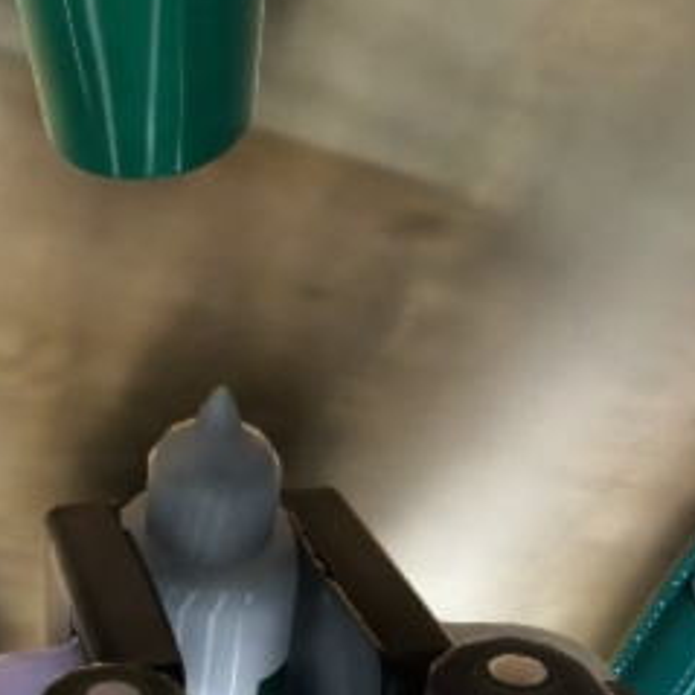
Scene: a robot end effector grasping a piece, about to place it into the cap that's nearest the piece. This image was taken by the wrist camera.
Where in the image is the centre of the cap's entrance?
(149, 120)

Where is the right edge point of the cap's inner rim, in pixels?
(244, 110)

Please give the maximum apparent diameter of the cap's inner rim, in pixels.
187 px

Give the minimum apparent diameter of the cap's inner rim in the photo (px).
104 px

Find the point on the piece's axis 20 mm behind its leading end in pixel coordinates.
(202, 567)

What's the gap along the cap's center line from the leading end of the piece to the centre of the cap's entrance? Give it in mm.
29.1 mm

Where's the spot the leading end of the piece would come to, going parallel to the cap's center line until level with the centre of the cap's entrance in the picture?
(212, 109)

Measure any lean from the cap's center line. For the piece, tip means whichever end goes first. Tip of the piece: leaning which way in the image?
Right

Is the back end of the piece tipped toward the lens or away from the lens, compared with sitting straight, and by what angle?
Toward the lens, 11°

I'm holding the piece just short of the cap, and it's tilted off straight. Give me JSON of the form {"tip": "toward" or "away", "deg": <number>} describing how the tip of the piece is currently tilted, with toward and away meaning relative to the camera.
{"tip": "away", "deg": 11}
